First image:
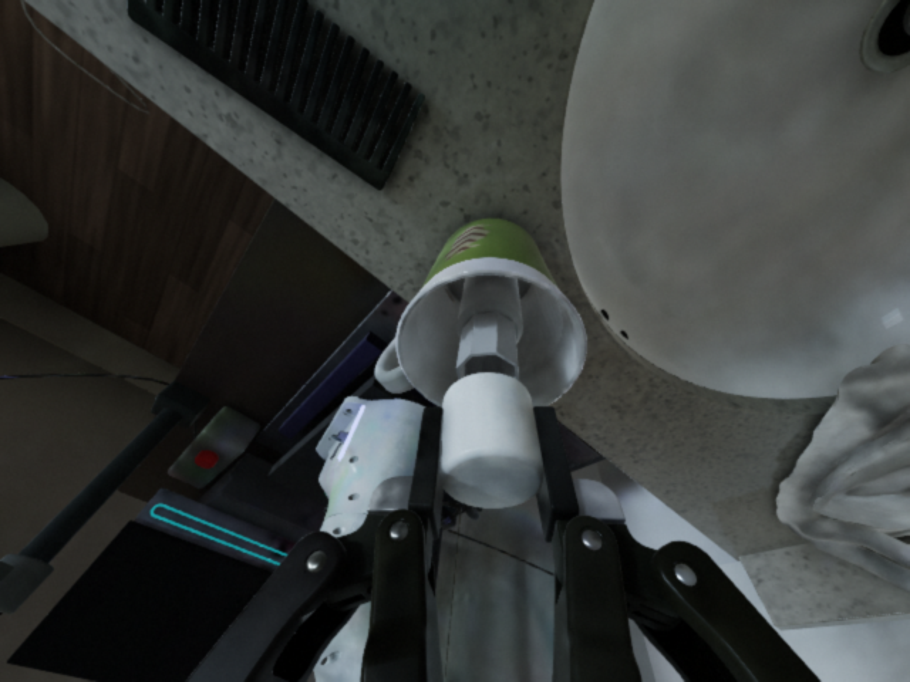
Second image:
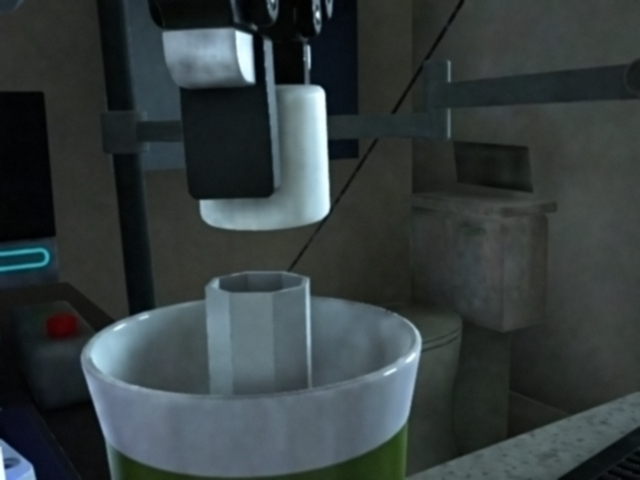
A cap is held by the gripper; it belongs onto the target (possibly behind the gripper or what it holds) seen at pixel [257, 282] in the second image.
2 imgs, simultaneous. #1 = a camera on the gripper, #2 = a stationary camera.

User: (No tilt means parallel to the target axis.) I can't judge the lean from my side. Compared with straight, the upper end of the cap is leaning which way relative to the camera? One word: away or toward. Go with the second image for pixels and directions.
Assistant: toward
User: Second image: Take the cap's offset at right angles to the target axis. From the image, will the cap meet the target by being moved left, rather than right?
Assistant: Yes
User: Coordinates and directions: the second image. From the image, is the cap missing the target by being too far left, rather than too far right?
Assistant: No
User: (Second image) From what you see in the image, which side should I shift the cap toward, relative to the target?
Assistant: The left
